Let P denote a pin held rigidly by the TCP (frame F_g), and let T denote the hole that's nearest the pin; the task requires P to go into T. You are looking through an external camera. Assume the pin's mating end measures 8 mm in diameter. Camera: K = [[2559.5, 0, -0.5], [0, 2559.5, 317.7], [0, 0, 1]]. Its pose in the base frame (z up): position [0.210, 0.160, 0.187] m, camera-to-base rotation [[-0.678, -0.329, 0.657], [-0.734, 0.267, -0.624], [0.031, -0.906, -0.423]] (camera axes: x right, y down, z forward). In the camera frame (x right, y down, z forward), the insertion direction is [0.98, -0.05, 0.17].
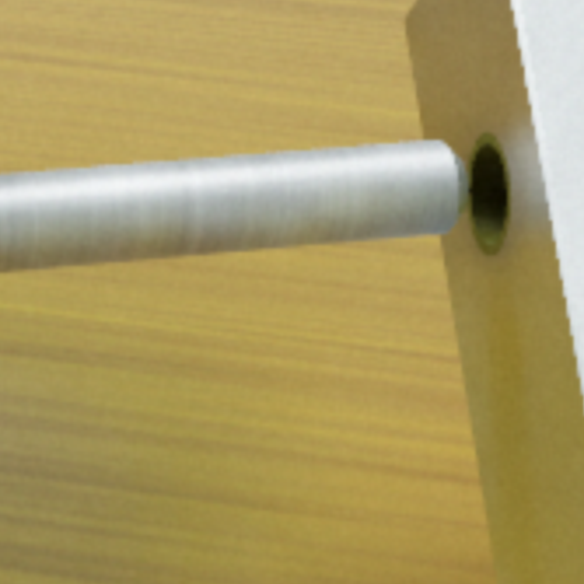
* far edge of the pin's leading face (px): (438, 186)
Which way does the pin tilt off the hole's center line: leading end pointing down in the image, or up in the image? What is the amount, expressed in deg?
2 degrees up
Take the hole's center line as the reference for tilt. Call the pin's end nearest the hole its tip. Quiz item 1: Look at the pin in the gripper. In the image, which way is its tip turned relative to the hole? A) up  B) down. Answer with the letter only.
A
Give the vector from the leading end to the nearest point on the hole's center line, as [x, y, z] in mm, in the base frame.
[-0.3, 0.2, -0.8]
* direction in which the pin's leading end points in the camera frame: [0.97, -0.09, 0.22]
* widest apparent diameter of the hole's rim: 102 px
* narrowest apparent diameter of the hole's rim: 36 px
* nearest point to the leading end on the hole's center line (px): (456, 195)
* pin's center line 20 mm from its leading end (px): (232, 204)
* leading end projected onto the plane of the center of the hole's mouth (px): (488, 184)
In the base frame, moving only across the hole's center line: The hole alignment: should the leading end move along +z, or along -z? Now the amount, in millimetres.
0.8 mm -z
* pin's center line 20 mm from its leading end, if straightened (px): (228, 194)
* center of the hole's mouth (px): (488, 194)
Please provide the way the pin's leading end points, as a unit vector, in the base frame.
[-0.48, -0.88, 0.02]
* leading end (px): (456, 185)
